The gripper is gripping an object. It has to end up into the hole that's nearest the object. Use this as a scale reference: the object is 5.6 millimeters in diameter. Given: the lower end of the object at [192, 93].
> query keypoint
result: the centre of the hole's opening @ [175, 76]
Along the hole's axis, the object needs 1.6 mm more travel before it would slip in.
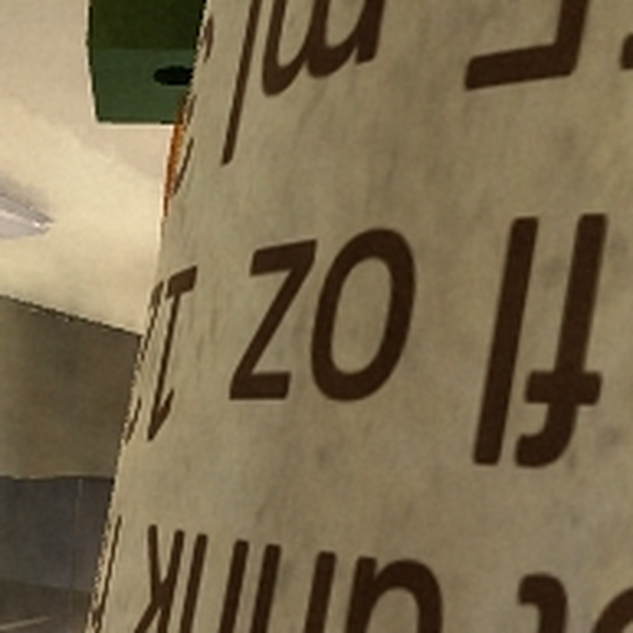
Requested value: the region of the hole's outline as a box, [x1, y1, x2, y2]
[152, 66, 199, 85]
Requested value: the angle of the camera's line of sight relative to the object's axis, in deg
77
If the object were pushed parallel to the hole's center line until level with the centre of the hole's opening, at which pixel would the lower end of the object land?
[193, 81]
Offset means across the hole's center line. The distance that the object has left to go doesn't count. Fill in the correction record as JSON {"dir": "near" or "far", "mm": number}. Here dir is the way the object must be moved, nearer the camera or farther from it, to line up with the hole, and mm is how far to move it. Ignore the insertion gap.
{"dir": "near", "mm": 1.8}
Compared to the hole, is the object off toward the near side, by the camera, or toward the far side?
Toward the far side, 1.8 mm.
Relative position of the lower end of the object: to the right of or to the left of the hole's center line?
right
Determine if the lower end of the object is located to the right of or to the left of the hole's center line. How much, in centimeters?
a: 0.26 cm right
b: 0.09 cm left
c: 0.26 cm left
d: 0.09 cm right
a
